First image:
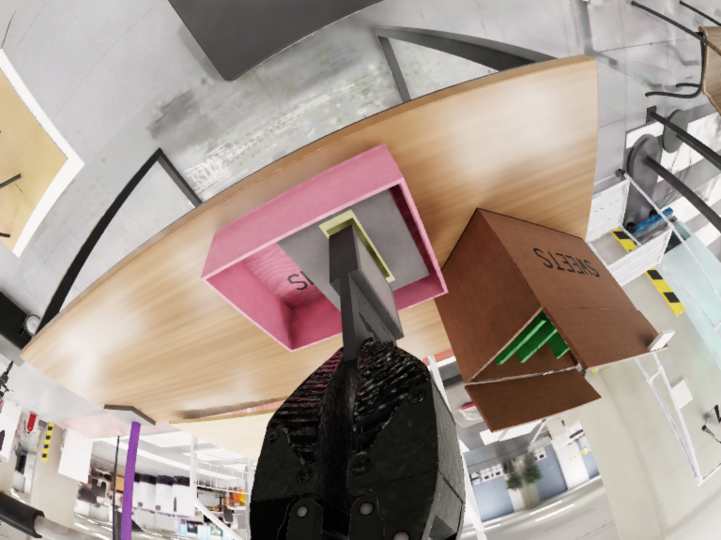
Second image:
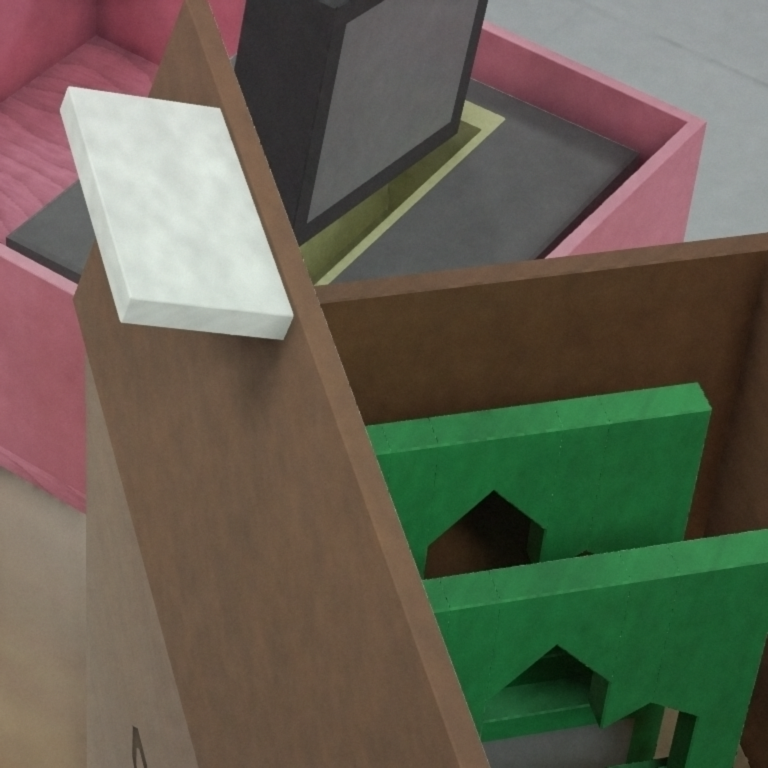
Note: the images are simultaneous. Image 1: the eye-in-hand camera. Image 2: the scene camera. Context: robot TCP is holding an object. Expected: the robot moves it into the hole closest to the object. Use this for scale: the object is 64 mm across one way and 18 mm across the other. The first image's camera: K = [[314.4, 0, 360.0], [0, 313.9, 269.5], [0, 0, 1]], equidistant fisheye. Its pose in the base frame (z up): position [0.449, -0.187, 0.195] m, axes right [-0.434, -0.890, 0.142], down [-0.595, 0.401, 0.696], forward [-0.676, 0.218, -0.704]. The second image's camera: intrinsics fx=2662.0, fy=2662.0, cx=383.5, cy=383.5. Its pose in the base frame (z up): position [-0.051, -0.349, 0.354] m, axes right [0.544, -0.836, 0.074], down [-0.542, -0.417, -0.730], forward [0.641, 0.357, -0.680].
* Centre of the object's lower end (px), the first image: (362, 263)
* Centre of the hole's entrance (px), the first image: (360, 255)
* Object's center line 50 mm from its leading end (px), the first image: (370, 310)
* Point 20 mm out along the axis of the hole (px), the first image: (364, 274)
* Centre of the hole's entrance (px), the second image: (349, 191)
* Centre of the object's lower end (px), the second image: (337, 173)
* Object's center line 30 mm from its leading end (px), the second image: (365, 38)
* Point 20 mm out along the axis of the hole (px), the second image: (356, 109)
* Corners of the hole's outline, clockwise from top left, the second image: (208, 257), (397, 91), (482, 129), (297, 300)
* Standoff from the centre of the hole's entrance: 5.6 mm
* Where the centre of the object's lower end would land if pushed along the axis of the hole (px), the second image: (336, 196)
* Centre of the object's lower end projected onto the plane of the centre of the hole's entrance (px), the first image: (361, 258)
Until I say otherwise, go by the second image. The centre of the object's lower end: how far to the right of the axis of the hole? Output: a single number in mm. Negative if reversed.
-2.6
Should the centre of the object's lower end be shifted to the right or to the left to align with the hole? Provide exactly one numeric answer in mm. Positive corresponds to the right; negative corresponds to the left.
2.6
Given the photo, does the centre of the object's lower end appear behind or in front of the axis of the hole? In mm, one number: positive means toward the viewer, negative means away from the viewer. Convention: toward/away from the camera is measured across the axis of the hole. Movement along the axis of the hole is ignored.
1.9
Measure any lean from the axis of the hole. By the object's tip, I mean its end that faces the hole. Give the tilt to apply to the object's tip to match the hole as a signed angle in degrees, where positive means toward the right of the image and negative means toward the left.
+6°
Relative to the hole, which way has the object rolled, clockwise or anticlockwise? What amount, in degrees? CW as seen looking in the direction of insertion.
Anticlockwise, 1°
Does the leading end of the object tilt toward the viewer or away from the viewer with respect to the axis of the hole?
Toward
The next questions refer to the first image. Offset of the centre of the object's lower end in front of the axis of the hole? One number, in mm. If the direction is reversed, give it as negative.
-3.3
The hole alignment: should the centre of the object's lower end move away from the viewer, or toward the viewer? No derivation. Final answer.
Toward
